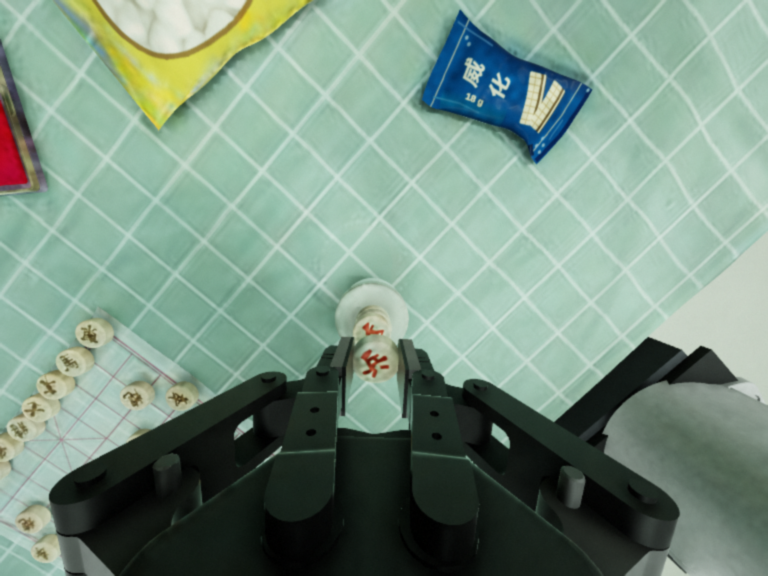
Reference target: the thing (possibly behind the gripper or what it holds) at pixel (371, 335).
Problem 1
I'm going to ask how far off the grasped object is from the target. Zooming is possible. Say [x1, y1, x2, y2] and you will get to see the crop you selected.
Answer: [330, 300, 430, 400]
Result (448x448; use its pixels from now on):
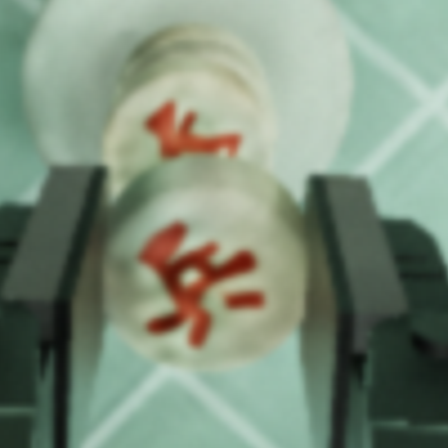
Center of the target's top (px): (187, 157)
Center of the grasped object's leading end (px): (205, 239)
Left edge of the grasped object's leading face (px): (102, 237)
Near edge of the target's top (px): (189, 73)
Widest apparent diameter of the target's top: 172 px
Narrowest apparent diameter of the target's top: 163 px
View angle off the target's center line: 20.0°
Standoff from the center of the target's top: 30 mm
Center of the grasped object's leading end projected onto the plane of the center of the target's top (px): (205, 154)
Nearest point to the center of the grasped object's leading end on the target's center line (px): (183, 242)

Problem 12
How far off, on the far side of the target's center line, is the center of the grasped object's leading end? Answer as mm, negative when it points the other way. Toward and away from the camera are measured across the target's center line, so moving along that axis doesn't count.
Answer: 0

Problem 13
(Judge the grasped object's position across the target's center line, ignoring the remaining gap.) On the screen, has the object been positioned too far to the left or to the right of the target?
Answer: It has been positioned too far to the right.

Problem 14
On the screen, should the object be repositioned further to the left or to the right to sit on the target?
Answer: It should be repositioned further to the left.

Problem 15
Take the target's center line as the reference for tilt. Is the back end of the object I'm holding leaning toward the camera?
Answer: No.

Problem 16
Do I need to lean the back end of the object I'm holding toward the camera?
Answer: Yes.
